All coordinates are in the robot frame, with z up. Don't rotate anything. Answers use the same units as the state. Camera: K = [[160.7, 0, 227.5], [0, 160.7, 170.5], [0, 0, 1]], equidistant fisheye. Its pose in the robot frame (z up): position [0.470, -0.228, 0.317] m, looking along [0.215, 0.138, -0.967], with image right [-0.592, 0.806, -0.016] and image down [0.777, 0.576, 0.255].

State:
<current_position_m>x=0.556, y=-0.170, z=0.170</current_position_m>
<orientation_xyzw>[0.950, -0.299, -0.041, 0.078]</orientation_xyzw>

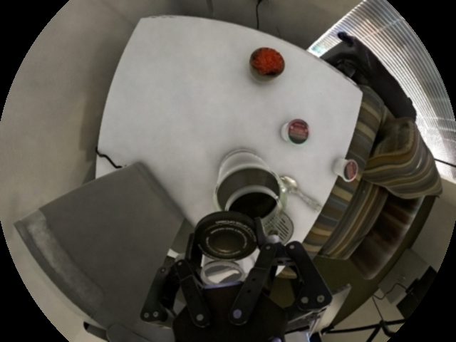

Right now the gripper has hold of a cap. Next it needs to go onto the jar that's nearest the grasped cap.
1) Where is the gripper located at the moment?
x=0.556, y=-0.170, z=0.170
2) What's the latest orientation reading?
[0.950, -0.299, -0.041, 0.078]
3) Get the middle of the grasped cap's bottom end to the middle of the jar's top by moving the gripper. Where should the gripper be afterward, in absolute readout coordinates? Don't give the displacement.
x=0.523, y=-0.160, z=0.166
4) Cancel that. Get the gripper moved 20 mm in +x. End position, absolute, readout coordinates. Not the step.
x=0.576, y=-0.170, z=0.170
